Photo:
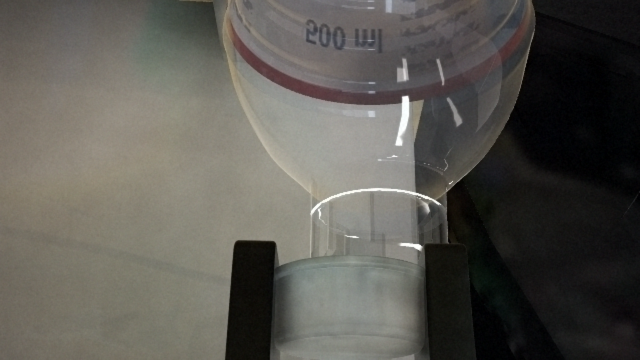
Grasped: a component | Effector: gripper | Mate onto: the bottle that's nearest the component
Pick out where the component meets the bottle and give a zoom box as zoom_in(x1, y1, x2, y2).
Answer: zoom_in(200, 20, 540, 360)
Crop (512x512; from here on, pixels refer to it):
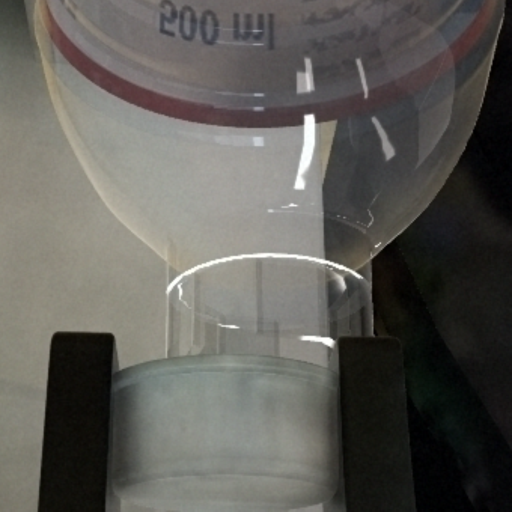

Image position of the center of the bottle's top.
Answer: (269, 362)

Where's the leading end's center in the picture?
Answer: (225, 389)

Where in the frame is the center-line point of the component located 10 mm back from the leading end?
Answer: (225, 474)

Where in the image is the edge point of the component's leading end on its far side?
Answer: (227, 420)

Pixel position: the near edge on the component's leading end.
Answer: (222, 352)

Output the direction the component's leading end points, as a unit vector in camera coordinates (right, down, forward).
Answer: [0.01, -0.92, 0.40]

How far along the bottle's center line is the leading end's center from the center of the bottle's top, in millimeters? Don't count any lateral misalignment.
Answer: 4 mm

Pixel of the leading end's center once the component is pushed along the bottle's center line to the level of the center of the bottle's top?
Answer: (225, 357)

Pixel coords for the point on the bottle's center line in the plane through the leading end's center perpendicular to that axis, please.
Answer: (269, 394)

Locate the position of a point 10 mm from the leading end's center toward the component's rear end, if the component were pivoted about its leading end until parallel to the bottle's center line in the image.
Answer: (224, 474)

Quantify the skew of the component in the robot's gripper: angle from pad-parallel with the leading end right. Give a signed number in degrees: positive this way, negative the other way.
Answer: -1

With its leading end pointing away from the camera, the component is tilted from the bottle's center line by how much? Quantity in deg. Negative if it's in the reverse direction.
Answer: -1

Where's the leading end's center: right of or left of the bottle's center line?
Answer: Left

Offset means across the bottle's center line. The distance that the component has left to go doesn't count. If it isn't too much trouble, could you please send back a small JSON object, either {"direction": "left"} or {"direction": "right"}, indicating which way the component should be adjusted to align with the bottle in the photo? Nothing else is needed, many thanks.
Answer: {"direction": "right"}

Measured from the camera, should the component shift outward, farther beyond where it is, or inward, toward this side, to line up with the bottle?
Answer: Outward

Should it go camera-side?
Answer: No.
